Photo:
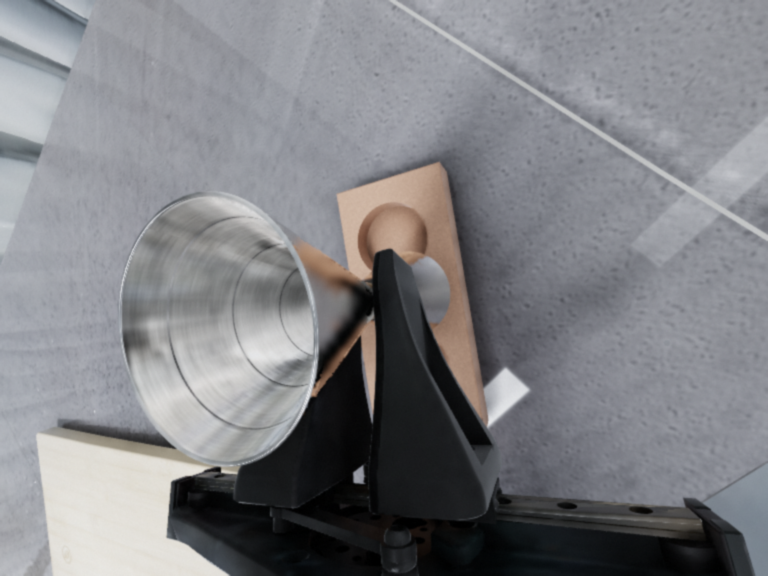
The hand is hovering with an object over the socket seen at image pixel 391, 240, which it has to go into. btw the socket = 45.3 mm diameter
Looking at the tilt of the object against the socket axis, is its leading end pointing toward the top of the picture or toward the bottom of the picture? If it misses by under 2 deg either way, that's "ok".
ok
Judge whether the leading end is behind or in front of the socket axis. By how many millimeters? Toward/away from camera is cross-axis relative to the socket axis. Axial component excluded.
In front, 24 mm
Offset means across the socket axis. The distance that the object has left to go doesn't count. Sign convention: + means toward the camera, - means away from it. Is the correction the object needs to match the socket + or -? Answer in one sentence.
The correction is -.
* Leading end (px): [408, 293]
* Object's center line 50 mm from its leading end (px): [363, 301]
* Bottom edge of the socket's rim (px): [389, 277]
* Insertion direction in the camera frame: [0.38, -0.05, 0.92]
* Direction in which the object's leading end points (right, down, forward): [0.38, -0.04, 0.92]
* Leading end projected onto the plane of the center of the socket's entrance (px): [425, 290]
